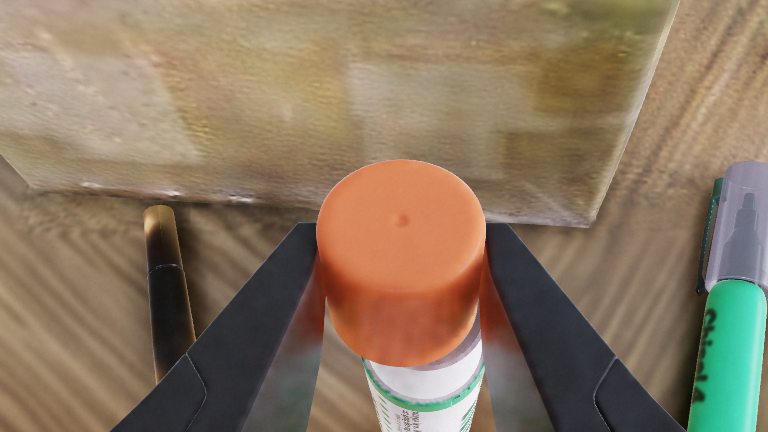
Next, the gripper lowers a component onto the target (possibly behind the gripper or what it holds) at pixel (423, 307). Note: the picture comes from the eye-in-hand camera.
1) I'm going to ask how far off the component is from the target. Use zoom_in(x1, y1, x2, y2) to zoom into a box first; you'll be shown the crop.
zoom_in(260, 172, 520, 432)
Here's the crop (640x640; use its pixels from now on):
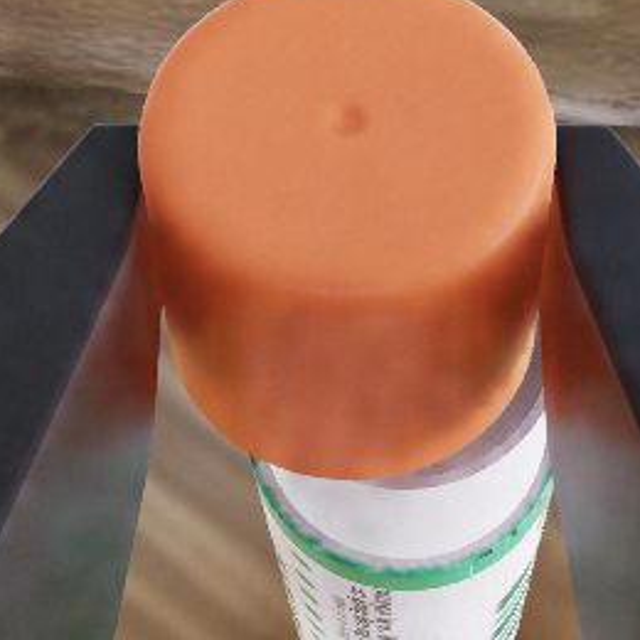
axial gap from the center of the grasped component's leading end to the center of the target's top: 3 mm
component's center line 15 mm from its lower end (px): (348, 193)
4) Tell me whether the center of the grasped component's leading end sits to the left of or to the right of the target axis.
left
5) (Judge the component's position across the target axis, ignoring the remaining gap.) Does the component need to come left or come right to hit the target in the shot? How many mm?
Right, 4 mm
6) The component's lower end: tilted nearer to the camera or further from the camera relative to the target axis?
nearer
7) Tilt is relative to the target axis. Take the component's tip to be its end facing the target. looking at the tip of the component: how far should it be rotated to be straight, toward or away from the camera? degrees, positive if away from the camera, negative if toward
+9.0°
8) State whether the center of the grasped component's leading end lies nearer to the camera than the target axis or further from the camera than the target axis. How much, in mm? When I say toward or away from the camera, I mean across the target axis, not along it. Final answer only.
further, 1 mm
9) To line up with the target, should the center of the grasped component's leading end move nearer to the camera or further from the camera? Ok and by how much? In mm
nearer, 1 mm
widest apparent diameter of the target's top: 321 px
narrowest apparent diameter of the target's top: 300 px
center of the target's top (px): (402, 333)
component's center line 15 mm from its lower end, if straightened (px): (344, 226)
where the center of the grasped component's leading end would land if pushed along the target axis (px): (352, 328)
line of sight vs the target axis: 20.6°
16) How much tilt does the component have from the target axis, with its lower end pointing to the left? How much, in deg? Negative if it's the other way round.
1.2
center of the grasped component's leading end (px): (351, 313)
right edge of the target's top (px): (563, 326)
